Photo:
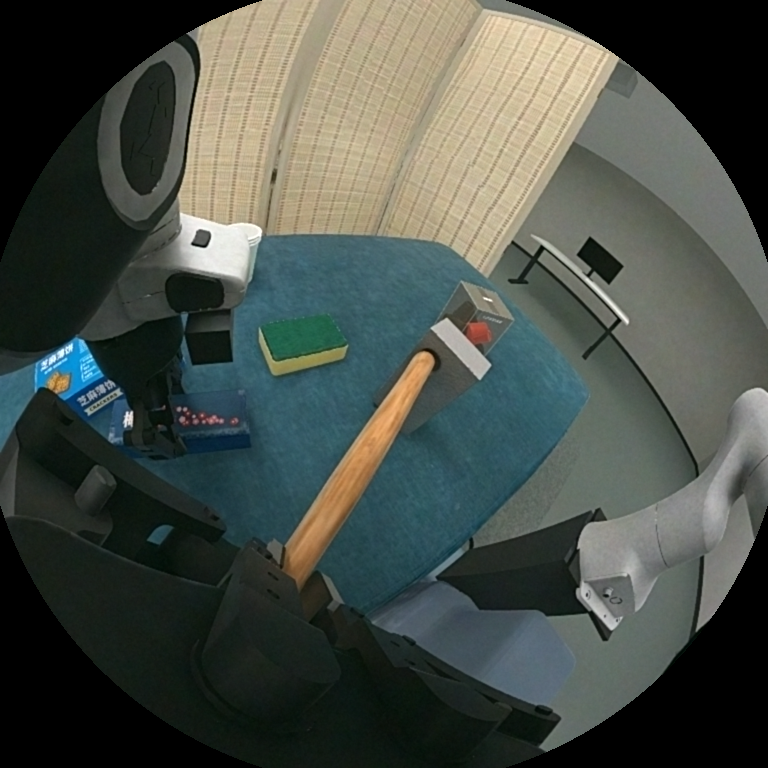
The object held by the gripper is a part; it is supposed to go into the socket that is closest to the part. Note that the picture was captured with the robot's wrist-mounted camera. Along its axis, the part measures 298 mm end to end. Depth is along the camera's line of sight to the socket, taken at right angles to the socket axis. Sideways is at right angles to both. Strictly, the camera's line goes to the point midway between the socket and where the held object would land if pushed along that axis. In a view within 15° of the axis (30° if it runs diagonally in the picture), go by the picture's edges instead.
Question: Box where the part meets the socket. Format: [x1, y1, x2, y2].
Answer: [320, 300, 460, 440]
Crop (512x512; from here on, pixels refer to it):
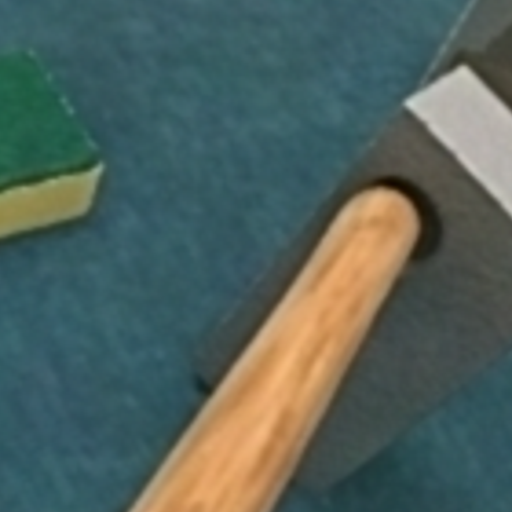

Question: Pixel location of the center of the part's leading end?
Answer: [377, 227]

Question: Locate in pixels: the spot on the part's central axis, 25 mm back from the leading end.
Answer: [352, 269]

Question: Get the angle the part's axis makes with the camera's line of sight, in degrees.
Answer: 28.7

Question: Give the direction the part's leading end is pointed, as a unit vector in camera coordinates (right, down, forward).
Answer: [0.37, -0.48, 0.80]

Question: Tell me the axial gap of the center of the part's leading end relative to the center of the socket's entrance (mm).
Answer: 4

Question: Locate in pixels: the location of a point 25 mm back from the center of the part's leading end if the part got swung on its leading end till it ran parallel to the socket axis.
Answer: [325, 267]

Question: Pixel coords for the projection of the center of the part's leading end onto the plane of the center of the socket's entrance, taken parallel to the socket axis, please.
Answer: [385, 221]

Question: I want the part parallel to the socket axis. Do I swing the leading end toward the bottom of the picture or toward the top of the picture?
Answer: Down

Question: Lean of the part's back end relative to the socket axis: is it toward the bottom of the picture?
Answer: Yes

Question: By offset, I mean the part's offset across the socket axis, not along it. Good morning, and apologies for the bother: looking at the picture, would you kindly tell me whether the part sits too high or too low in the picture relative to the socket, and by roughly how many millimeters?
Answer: Too high, by 3 mm

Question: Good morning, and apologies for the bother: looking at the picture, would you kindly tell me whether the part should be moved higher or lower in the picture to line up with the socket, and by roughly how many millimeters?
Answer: Lower, by 3 mm

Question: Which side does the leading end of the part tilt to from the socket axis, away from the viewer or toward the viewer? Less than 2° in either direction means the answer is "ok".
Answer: Away

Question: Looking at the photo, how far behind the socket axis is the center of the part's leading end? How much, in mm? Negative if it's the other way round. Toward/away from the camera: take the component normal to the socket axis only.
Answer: 1
